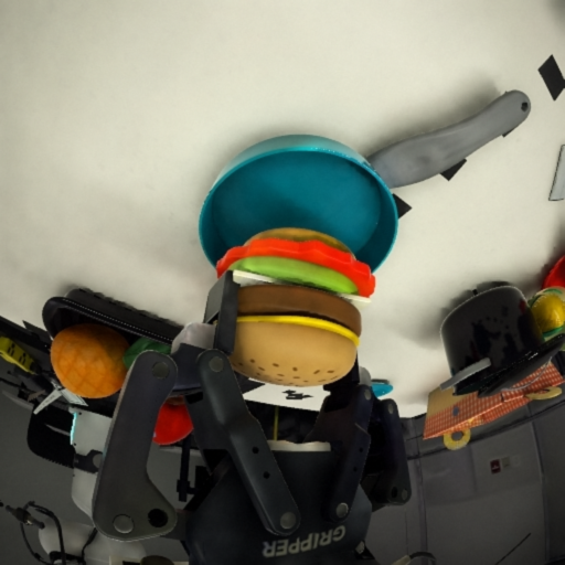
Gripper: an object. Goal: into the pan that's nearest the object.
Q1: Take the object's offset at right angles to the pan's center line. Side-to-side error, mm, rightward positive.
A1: -1.3 mm

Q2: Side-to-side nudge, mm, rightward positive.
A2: 1.3 mm

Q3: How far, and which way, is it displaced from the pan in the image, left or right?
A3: 1.3 mm left

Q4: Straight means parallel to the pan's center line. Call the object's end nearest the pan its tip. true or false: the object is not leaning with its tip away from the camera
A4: true

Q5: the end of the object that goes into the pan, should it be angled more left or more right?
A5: left
